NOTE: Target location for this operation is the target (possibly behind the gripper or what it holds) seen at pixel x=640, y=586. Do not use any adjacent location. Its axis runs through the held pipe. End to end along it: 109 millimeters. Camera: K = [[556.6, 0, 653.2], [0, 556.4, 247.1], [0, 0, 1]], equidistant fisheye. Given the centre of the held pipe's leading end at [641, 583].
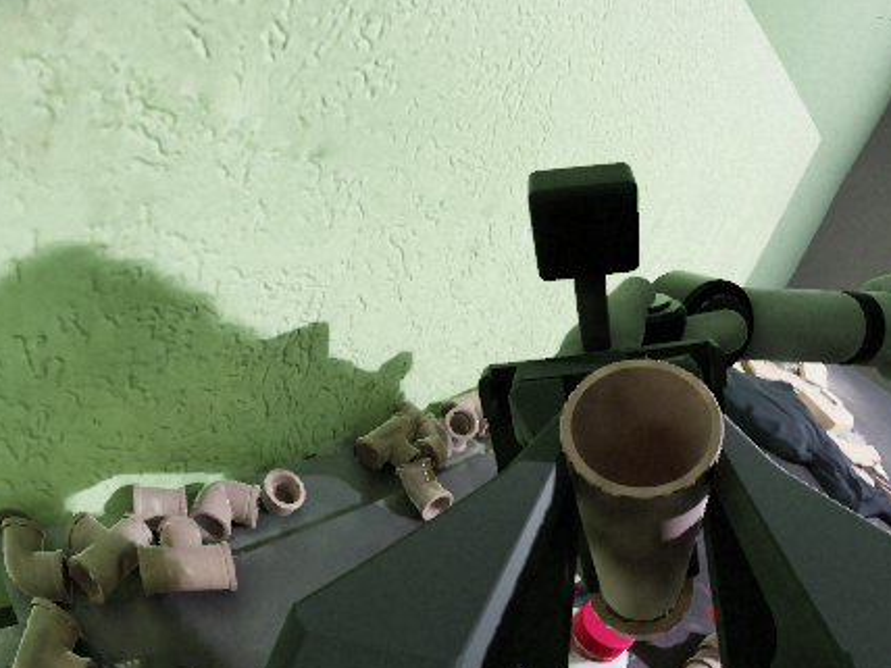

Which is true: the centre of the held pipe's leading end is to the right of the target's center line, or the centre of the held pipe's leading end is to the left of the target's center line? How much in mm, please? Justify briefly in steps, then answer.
Leading end at [641, 583], target at [640, 586]
Gap along the axis ≈ 9.9 mm
Pushed straight in, it lands at [641, 591]
Its miss has a component of 1.4 px to the right
Scale that way ≈ 2.94 px/mm
Offset = 1.4 / 2.94 = 0.5 mm
Answer: Right, 0.5 mm

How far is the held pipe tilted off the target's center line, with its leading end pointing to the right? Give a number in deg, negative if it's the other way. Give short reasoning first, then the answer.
Leading end at [641, 583]
50 mm back along its center line: [641, 538]
If it were straight, that would be at [639, 527]
The difference has a component of 1.7 px to the right
At about 4.03 px/mm, that's 1.7 / 4.03 = 0.4 mm
Its rear end leans asin(0.4 / 50) = 0° that way
Answer: 0

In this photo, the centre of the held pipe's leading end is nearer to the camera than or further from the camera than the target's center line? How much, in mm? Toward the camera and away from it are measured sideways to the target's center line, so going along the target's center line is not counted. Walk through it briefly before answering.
Leading end at [641, 583], target at [640, 586]
Gap along the axis ≈ 9.9 mm
Pushed straight in, it lands at [641, 591]
Its miss has a component of 5.0 px nearer to the camera
Scale that way ≈ 2.65 px/mm
Offset = 5.0 / 2.65 = 1.9 mm
Answer: Nearer, 1.9 mm

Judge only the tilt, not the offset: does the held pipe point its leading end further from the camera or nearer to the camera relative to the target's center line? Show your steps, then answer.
Leading end at [641, 583]
50 mm back along its center line: [641, 538]
If it were straight, that would be at [639, 527]
The difference has a component of 10.7 px nearer to the camera
At about 3.57 px/mm, that's 10.7 / 3.57 = 3.0 mm
Its rear end leans asin(3.0 / 50) = 3° that way, so its leading end points further from the camera
Answer: Further
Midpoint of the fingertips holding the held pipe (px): [639, 430]
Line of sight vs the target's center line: 17 deg
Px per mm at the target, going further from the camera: 2.6
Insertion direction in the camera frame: [-0.01, 0.78, 0.62]
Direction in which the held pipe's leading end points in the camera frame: [-0.02, 0.74, 0.67]
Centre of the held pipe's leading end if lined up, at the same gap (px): [639, 577]
